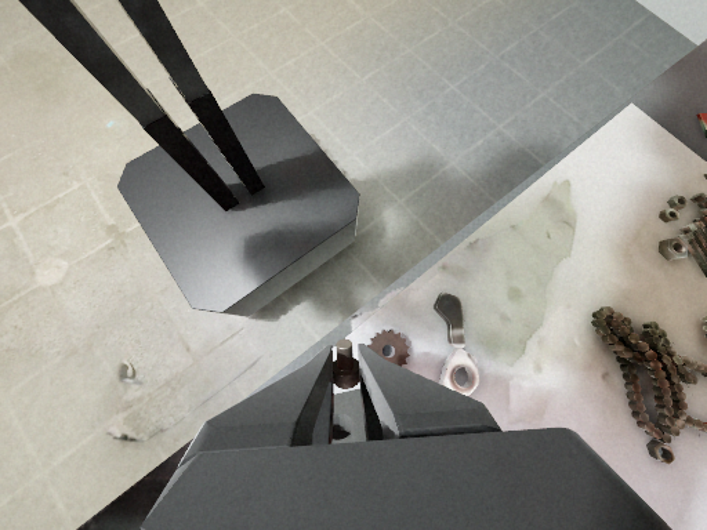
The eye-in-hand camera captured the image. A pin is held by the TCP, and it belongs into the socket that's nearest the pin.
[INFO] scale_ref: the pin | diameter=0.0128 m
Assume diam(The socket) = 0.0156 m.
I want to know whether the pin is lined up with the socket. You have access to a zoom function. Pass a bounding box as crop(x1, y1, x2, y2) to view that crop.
crop(300, 290, 490, 480)
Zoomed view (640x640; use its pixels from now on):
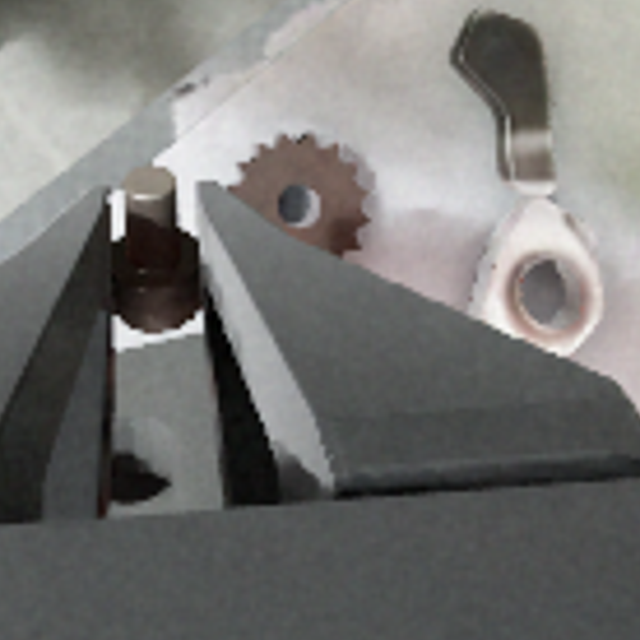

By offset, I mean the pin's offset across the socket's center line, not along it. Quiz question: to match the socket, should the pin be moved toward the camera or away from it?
Away from it

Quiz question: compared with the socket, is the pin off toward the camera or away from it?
Toward it

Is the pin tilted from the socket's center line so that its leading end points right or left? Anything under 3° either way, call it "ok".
ok

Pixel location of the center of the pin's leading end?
(157, 298)

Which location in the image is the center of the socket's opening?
(131, 457)

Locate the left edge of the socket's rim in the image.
(79, 463)

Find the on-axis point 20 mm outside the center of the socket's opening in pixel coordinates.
(122, 353)

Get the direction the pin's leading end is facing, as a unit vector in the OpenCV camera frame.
[0.04, 0.93, 0.37]

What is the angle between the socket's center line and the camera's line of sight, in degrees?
42

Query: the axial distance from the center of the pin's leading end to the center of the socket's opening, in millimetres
35

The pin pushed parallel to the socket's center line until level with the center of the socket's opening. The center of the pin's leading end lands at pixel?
(170, 493)

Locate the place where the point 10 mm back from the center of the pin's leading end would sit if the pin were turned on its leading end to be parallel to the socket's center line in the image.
(153, 236)
